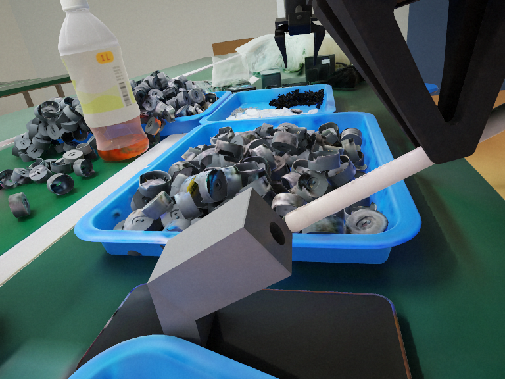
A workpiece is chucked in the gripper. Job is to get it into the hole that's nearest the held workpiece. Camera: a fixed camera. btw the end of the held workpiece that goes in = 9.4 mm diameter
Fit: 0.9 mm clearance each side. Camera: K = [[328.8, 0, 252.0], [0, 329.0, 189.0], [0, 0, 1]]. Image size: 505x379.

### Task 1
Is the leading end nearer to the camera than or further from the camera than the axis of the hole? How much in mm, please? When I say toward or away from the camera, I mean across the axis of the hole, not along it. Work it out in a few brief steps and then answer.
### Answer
Leading end at [288, 224], hole at [277, 233]
Gap along the axis ≈ 3.9 mm
Pushed straight in, it lands at [281, 228]
Its miss has a component of 5.9 px further from the camera
Scale that way ≈ 0.95 px/mm
Offset = 5.9 / 0.95 = 6.2 mm
Answer: Further, 6.2 mm
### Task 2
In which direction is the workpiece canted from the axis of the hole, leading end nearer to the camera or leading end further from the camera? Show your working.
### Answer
If it were straight, the workpiece would be seen about 67° from end-on
It's seen about 79° from end-on
Its tail end leans 79 - 67 = 12° further from the camera, so its leading end points nearer to the camera
Answer: Nearer
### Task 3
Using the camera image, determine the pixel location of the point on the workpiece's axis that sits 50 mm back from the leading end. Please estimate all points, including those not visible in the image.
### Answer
[395, 170]
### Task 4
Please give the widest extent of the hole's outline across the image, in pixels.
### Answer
26 px
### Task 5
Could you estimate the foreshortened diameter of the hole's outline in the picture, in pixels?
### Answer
11 px
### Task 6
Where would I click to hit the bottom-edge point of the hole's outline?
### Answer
[283, 244]
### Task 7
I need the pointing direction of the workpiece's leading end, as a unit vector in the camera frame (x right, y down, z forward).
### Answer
[-0.85, 0.46, 0.23]
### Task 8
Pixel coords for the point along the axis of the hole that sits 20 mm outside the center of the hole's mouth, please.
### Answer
[316, 212]
